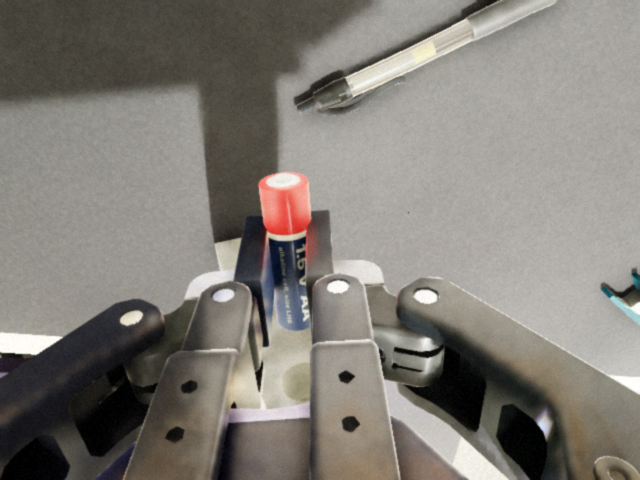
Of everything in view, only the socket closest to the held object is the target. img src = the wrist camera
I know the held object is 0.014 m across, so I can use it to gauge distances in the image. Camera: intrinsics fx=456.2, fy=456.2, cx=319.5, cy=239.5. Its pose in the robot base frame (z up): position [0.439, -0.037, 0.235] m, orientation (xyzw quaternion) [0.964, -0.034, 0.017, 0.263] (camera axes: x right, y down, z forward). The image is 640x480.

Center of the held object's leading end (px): [297, 318]
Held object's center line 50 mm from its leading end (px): [283, 179]
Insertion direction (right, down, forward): [0.06, 0.86, 0.51]
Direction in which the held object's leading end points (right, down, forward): [0.06, 0.87, 0.49]
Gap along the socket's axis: 28 mm
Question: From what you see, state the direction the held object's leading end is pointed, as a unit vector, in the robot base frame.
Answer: [0.00, -1.00, 0.02]
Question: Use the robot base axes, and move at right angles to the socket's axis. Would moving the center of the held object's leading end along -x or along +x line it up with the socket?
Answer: +x
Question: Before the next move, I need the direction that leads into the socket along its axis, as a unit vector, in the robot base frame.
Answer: [0.00, -1.00, 0.00]
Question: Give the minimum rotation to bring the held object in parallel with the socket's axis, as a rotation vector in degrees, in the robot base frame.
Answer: [1, 0, 0]
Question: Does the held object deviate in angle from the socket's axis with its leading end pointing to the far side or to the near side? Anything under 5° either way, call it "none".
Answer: none
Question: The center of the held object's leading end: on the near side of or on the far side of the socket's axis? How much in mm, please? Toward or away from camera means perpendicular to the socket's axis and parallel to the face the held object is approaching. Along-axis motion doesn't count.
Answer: Far side, 2 mm
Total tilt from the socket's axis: 1.4°
